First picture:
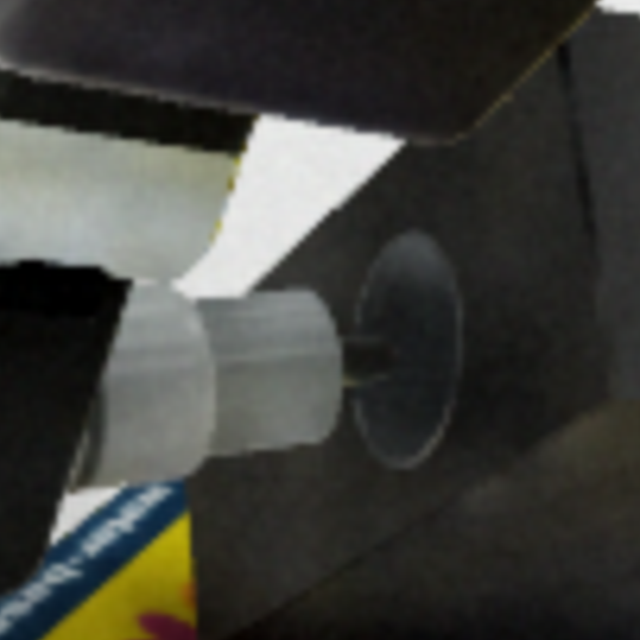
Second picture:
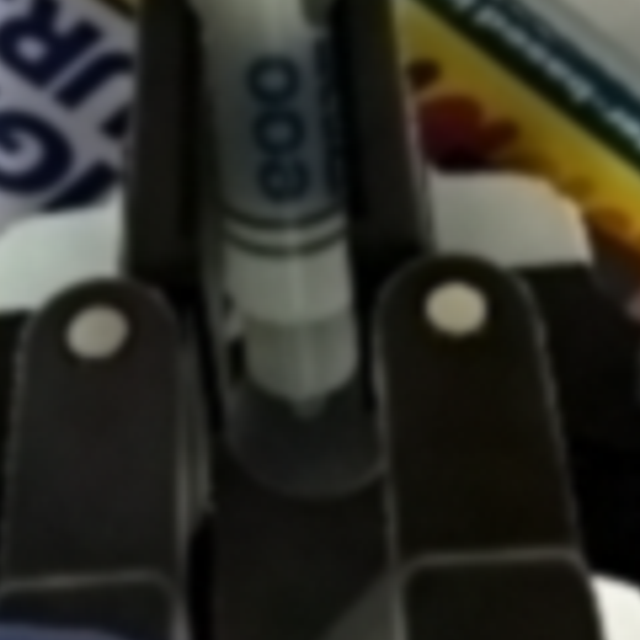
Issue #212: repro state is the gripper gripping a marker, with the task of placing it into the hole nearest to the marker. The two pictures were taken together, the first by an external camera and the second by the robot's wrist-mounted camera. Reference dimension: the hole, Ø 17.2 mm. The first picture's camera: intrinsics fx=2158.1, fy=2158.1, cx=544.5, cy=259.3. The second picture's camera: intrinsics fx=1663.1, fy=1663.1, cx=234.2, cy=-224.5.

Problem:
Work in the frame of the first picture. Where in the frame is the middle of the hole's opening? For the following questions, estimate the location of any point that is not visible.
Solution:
(404, 350)

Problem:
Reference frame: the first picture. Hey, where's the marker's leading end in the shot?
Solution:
(396, 356)

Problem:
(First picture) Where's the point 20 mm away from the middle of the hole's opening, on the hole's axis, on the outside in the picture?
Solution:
(162, 333)

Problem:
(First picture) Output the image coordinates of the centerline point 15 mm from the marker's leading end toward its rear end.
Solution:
(220, 375)

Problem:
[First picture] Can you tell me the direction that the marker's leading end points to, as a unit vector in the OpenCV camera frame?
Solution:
[0.83, -0.07, 0.55]

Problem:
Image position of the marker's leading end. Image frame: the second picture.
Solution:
(308, 413)

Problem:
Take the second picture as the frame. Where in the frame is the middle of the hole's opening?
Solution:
(311, 420)

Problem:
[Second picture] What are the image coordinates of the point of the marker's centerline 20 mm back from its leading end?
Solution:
(292, 263)

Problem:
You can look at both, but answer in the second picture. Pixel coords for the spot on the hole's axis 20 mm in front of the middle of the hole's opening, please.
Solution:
(316, 289)

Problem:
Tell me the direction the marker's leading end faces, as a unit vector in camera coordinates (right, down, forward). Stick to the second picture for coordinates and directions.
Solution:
[0.10, 0.91, 0.40]

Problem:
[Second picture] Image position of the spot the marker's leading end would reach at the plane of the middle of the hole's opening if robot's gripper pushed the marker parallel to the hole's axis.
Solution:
(308, 417)

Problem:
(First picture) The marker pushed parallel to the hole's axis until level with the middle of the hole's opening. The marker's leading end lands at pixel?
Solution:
(404, 356)

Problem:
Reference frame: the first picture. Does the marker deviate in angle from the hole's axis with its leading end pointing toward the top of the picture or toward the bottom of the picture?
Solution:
up

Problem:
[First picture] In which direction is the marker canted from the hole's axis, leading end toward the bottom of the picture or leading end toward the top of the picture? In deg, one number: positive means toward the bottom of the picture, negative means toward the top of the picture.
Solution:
-9
